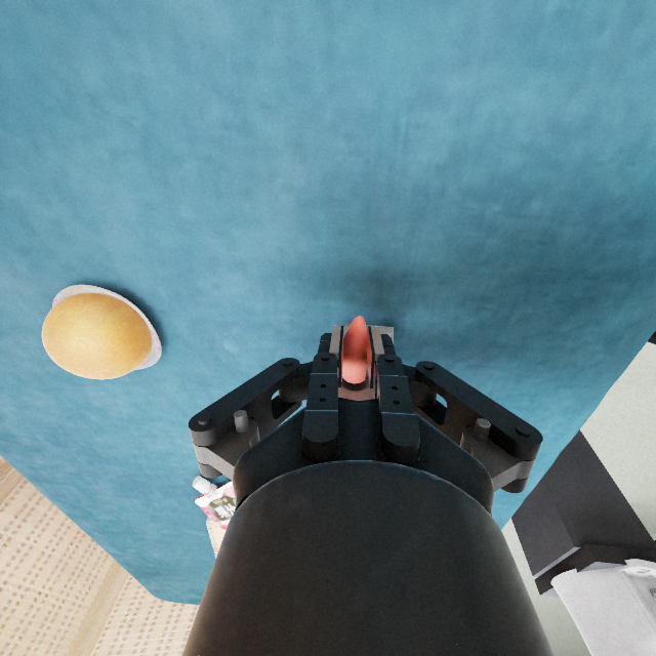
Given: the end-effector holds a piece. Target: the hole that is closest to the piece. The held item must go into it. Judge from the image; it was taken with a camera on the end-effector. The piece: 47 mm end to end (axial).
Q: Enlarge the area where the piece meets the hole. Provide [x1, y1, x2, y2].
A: [300, 300, 410, 410]
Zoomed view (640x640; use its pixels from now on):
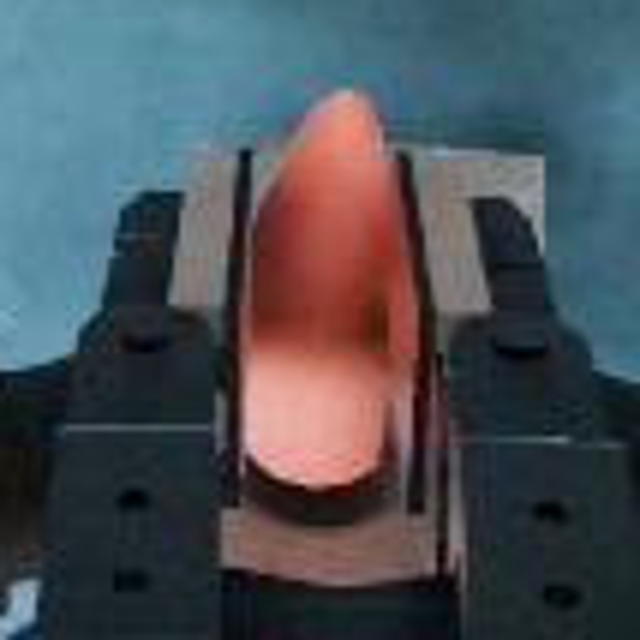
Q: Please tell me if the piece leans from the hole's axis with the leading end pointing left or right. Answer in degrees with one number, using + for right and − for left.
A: -1.3
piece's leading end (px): (314, 438)
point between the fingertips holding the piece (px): (322, 258)
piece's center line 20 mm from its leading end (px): (323, 299)
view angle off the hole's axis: 44.1°
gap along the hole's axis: 2.6 mm
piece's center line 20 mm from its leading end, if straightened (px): (318, 305)
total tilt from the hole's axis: 3.3°
